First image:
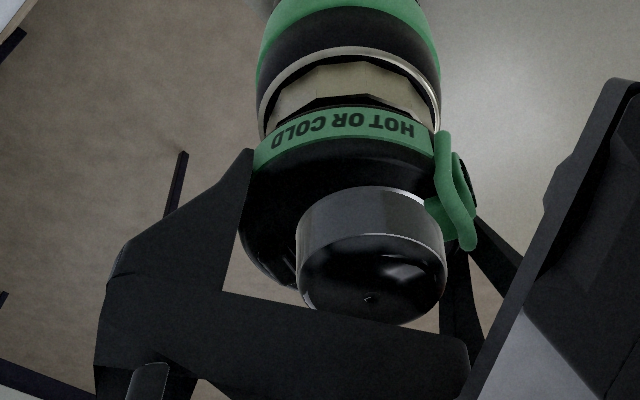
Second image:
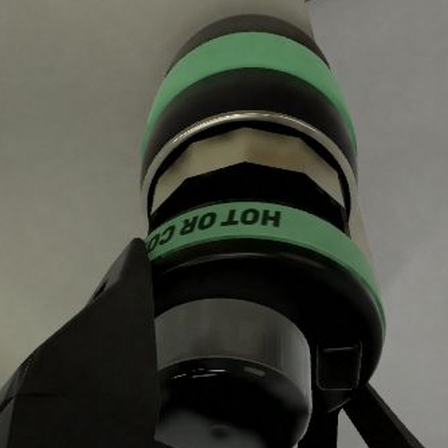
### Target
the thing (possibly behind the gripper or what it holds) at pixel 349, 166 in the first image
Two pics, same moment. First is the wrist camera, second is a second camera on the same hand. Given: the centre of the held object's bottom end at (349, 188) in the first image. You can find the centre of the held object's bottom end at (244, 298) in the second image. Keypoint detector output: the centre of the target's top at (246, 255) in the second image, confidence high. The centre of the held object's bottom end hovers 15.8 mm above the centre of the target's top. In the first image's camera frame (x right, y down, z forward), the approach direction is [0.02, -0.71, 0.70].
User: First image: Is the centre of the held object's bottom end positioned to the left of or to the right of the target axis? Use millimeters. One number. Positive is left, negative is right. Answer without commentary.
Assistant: 0
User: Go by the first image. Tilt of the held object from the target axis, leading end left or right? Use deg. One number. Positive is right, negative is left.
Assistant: 0
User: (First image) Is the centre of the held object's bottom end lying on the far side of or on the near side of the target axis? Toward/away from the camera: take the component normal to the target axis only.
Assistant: near side
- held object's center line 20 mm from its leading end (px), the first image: (350, 230)
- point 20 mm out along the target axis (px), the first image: (351, 204)
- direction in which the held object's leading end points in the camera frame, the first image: [0.02, -0.70, 0.71]
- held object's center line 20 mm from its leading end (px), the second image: (244, 349)
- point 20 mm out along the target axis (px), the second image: (246, 299)
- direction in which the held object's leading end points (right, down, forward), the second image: [0.08, -0.70, 0.71]
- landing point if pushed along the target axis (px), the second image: (244, 265)
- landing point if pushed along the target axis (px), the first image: (348, 159)
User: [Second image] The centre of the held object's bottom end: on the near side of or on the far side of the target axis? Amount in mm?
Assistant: far side, 4 mm
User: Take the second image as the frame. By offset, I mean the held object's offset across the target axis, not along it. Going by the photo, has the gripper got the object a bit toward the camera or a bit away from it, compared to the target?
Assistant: A bit away from the camera, 4 mm.
